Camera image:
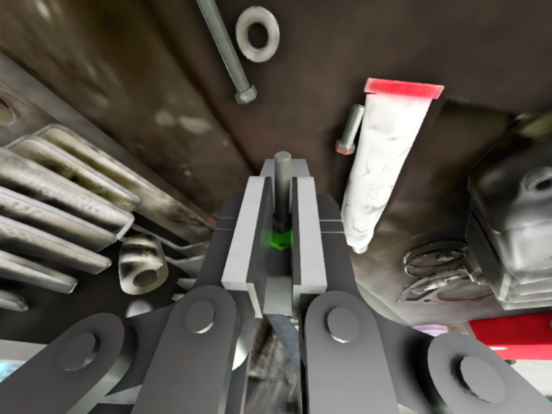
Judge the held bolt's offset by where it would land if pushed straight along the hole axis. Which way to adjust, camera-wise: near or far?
Near.

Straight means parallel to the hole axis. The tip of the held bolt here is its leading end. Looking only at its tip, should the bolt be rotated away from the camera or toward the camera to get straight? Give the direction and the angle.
Away from the camera, 5°
